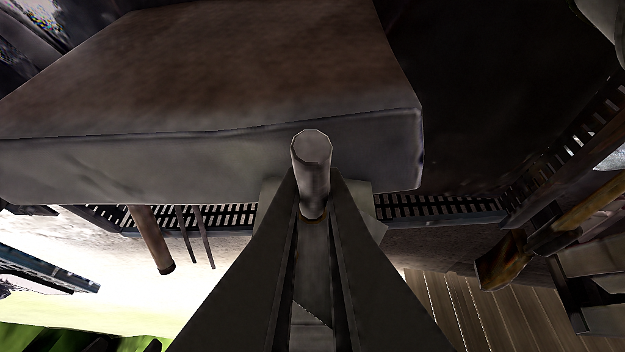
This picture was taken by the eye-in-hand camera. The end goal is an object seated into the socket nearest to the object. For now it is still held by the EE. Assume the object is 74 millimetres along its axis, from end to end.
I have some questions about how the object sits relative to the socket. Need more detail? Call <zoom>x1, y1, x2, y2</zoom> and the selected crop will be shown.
<zoom>250, 130, 370, 250</zoom>
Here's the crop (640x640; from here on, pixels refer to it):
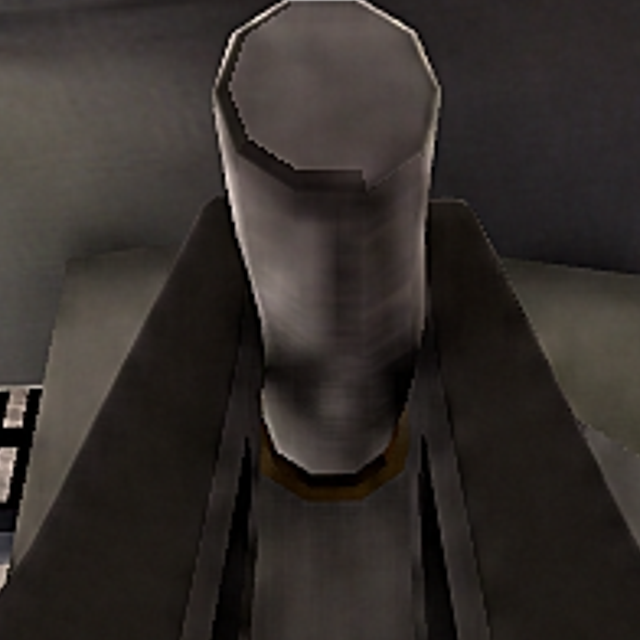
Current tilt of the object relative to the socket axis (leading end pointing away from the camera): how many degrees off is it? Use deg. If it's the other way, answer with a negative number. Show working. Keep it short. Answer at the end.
Leading end at (329, 415)
50 mm back along its center line: (339, 268)
If it were straight, that would be at (347, 106)
The difference has a component of 153.7 px toward the camera
At about 16.04 px/mm, that's 153.7 / 16.04 = 9.6 mm
Its back end leans asin(9.6 / 50) = 11° that way, so its leading end points away from the camera
Answer: +11
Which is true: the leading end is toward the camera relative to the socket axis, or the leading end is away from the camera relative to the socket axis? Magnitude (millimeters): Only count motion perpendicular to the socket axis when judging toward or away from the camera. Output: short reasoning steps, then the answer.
Leading end at (329, 415), socket at (330, 427)
Gap along the axis ≈ 4.7 mm
Pushed straight in, it lands at (328, 432)
Its miss has a component of 5.6 px toward the camera
Scale that way ≈ 10.34 px/mm
Offset = 5.6 / 10.34 = 0.5 mm
Answer: toward, 0.5 mm
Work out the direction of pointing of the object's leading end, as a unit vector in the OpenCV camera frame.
[-0.01, 0.28, 0.96]
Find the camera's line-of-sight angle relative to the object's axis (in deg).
9°
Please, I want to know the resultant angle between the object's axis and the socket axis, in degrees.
11°
